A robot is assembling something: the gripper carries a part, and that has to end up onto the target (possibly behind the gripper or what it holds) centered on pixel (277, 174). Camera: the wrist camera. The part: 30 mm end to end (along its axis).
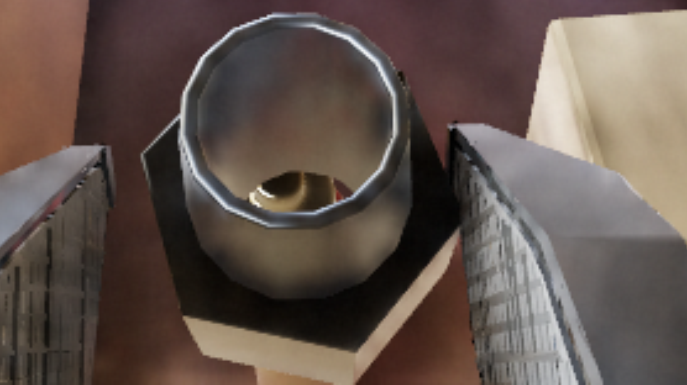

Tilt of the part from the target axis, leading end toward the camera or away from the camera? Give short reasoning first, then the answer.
If it were straight, the part would be seen about 28° from end-on
It's seen about 15° from end-on
Its top leans 28 - 15 = 13° toward the camera, so its leading end points away from the camera
Final answer: Away
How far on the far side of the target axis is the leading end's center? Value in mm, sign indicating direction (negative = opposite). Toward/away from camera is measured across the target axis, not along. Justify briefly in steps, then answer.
Leading end at (303, 243), target at (277, 174)
Gap along the axis ≈ 2.9 mm
Pushed straight on, it lands at (304, 258)
Its miss has a component of 86.6 px toward the camera
Scale that way ≈ 9.7 px/mm
Offset = 86.6 / 9.7 = 8.9 mm
Final answer: -8.9
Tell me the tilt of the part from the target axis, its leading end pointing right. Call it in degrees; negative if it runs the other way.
0
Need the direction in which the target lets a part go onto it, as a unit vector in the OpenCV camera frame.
[0.05, 0.69, 0.72]
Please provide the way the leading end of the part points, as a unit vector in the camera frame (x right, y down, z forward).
[0.03, 0.52, 0.85]
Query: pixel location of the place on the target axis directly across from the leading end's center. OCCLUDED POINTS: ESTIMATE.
(276, 158)
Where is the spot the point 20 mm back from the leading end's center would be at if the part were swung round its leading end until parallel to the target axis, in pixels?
(291, 112)
